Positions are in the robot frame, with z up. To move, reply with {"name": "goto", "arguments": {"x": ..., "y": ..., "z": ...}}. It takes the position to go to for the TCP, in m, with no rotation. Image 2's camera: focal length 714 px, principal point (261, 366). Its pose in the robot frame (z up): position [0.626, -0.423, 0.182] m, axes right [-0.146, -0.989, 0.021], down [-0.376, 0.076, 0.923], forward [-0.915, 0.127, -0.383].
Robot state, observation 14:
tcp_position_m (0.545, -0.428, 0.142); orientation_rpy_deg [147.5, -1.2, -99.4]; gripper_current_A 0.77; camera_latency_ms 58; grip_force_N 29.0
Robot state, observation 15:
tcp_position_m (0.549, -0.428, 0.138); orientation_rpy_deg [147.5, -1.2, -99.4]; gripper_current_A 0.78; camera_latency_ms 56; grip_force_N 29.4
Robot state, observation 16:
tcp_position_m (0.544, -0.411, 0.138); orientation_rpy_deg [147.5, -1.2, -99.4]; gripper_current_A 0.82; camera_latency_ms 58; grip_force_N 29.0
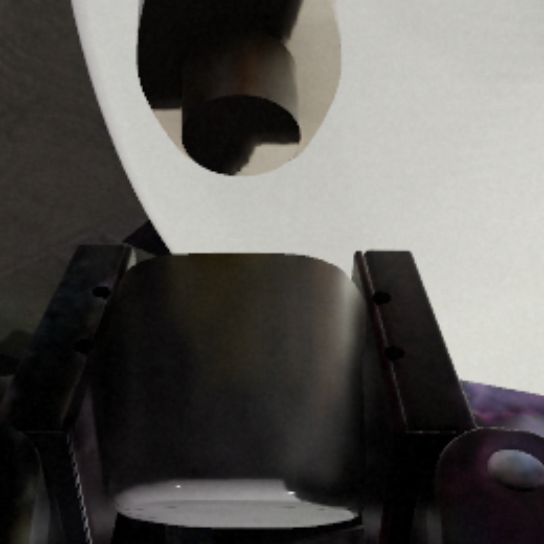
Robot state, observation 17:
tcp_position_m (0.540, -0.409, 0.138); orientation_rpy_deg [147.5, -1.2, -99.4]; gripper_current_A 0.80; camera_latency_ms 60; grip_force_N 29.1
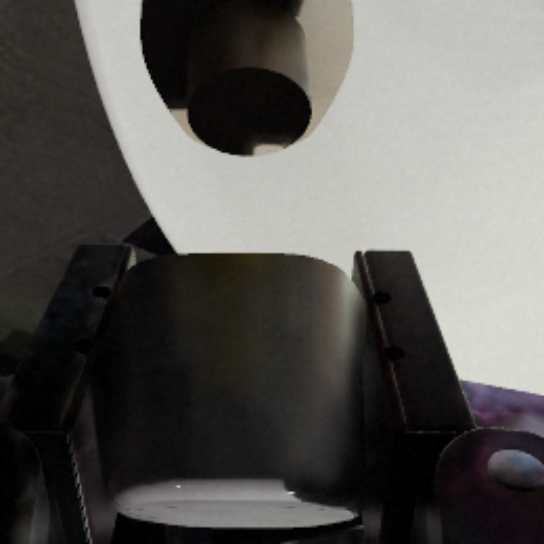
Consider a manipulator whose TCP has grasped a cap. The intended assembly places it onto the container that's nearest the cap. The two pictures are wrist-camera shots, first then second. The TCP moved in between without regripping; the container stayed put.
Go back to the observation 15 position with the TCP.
{"name": "goto", "arguments": {"x": 0.549, "y": -0.428, "z": 0.138}}
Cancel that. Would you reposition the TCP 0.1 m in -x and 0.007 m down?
{"name": "goto", "arguments": {"x": 0.440, "y": -0.409, "z": 0.131}}
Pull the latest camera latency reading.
60 ms
